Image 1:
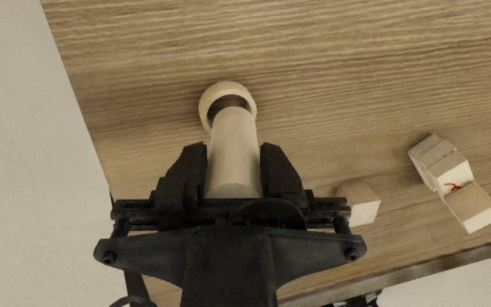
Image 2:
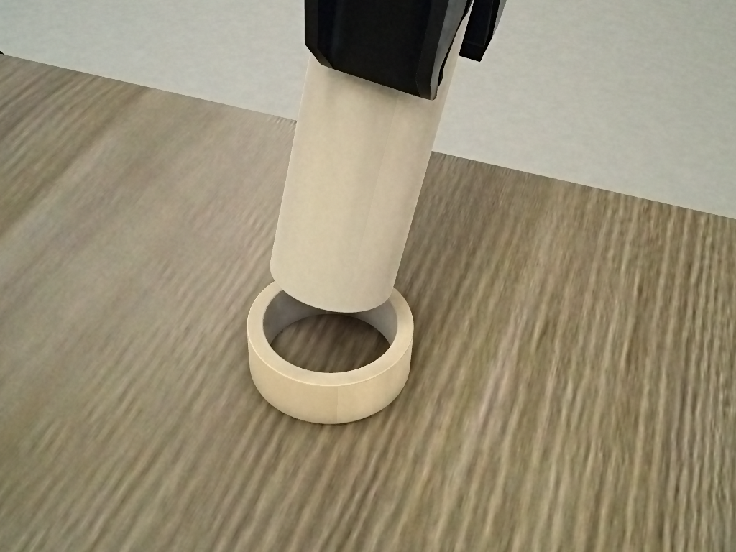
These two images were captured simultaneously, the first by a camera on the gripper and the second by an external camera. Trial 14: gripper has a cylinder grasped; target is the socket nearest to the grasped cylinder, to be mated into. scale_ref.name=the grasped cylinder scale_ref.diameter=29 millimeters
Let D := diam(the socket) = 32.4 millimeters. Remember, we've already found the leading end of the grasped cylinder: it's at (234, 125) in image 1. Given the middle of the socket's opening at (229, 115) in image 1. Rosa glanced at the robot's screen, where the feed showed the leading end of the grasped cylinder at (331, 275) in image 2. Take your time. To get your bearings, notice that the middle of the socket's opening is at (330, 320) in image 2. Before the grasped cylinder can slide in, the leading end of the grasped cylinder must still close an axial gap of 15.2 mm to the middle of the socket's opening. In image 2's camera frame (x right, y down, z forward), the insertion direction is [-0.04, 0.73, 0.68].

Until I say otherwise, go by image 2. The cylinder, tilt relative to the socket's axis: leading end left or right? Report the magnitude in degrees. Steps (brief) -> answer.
Leading end at (331, 275)
30 mm back along its center line: (358, 160)
If it were straight, that would be at (332, 170)
The difference has a component of 26.2 px right
At about 4.72 px/mm, that's 26.2 / 4.72 = 5.6 mm
Its back end leans asin(5.6 / 30) = 11° that way, so its leading end points left
So: left, 11°
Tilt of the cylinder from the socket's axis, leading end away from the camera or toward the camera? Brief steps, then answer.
If it were straight, the cylinder would be seen about 47° from end-on
It's seen about 57° from end-on
Its back end leans 57 - 47 = 10° away from the camera, so its leading end points toward the camera
So: toward
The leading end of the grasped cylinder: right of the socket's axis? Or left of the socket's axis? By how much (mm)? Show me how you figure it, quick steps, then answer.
Leading end at (331, 275), socket at (330, 320)
Gap along the axis ≈ 15.2 mm
Pushed straight in, it lands at (331, 320)
Its miss has a component of 0.6 px right
Scale that way ≈ 4.09 px/mm
Offset = 0.6 / 4.09 = 0.1 mm
So: right, 0.1 mm
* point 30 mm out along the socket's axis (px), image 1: (239, 137)
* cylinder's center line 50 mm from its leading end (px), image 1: (233, 163)
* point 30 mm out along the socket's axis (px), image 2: (331, 226)
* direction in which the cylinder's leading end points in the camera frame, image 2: [-0.22, 0.82, 0.53]
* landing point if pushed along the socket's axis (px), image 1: (229, 115)
